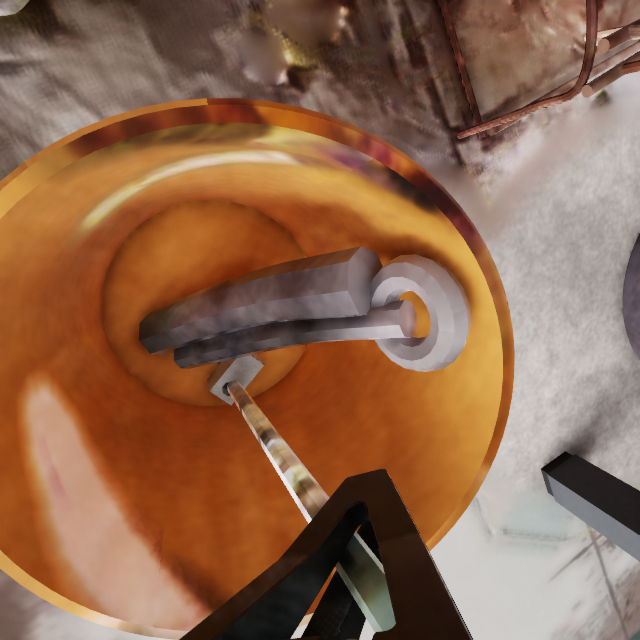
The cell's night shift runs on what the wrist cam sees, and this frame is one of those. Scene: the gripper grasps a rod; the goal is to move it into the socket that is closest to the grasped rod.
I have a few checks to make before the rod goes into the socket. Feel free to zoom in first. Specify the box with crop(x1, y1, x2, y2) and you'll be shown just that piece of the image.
crop(180, 360, 280, 460)
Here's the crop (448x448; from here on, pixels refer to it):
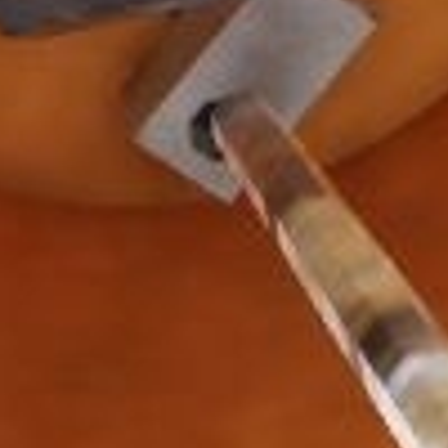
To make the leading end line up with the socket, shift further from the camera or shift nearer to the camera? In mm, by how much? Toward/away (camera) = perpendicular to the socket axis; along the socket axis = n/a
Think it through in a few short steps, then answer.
Leading end at (241, 120), socket at (222, 130)
Gap along the axis ≈ 1.6 mm
Pushed straight in, it lands at (240, 117)
Its miss has a component of 6.0 px nearer to the camera
Scale that way ≈ 5.63 px/mm
Offset = 6.0 / 5.63 = 1.1 mm
So: 1.1 mm further
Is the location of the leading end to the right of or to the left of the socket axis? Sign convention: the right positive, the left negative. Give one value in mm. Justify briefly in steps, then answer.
Leading end at (241, 120), socket at (222, 130)
Gap along the axis ≈ 1.6 mm
Pushed straight in, it lands at (240, 117)
Its miss has a component of 20.9 px to the right
Scale that way ≈ 6.24 px/mm
Offset = 20.9 / 6.24 = 3.3 mm
So: 3.3
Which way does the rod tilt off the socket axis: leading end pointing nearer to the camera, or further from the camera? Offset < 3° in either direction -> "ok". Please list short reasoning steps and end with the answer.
Leading end at (241, 120)
50 mm back along its center line: (296, 199)
If it were straight, that would be at (288, 245)
The difference has a component of 38.3 px nearer to the camera
At about 6.52 px/mm, that's 38.3 / 6.52 = 5.9 mm
Its tail end leans asin(5.9 / 50) = 7° that way, so its leading end points further from the camera
So: Further
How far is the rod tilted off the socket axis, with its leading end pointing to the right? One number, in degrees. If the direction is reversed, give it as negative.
-4
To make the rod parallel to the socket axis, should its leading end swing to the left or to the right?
Right
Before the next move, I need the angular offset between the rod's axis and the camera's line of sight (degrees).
16
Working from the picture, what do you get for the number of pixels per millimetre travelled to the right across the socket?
6.3
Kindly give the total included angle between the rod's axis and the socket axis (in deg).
8
